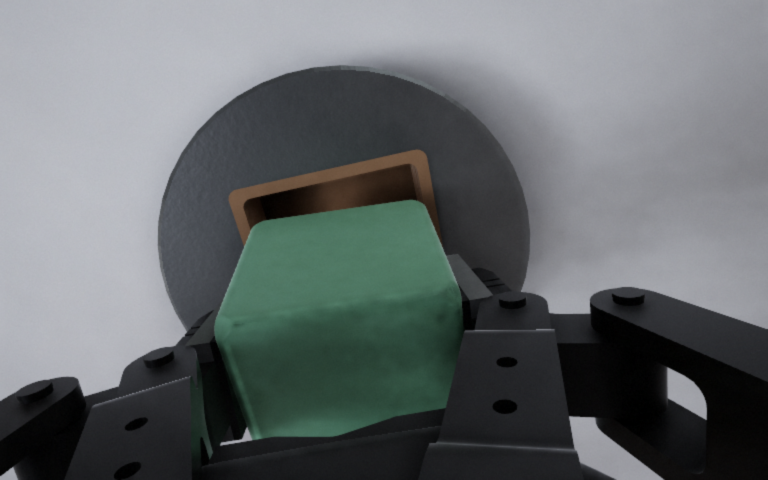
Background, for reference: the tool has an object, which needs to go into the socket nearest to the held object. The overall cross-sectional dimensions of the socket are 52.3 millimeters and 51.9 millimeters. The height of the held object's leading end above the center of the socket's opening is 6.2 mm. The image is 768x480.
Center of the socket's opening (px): (349, 262)
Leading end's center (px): (350, 280)
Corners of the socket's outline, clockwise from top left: (240, 200), (415, 161), (444, 316), (290, 350)
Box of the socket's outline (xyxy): [240, 161, 444, 350]
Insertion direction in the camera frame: [-0.07, -0.34, 0.94]
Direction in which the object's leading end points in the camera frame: [-0.08, -0.45, 0.89]
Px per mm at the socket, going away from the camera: 3.0
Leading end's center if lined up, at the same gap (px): (349, 270)
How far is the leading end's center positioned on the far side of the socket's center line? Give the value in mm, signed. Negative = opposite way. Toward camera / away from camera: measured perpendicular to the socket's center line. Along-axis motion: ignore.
3.3
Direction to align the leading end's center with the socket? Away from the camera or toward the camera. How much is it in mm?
Toward, 3.3 mm
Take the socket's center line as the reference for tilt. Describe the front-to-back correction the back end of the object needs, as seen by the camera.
Leaning toward the camera
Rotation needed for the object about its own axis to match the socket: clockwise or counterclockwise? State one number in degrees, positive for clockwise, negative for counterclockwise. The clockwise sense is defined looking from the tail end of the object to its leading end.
-5
